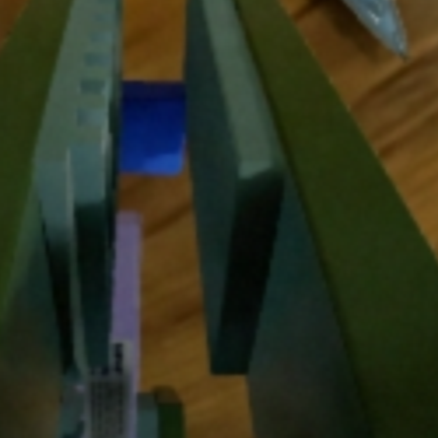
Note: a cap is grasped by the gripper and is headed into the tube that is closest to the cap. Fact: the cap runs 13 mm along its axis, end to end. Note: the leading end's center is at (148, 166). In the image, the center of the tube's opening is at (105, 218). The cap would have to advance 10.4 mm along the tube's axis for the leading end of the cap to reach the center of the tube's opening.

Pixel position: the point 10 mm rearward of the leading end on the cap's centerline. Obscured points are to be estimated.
(149, 106)

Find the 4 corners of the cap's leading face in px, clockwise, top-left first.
(116, 158), (181, 160), (182, 175), (114, 173)

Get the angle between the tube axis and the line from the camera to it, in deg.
63

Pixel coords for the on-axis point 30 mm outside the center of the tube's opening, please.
(106, 23)

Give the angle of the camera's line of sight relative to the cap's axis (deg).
53

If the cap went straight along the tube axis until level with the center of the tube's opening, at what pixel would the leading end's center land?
(147, 231)

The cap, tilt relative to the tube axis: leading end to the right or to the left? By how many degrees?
1° right

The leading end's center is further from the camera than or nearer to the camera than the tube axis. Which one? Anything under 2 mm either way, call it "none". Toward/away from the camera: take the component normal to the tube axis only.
Nearer

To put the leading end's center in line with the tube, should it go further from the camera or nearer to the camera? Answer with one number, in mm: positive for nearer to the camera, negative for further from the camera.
-4.3

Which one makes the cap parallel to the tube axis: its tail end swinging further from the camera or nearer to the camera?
Further
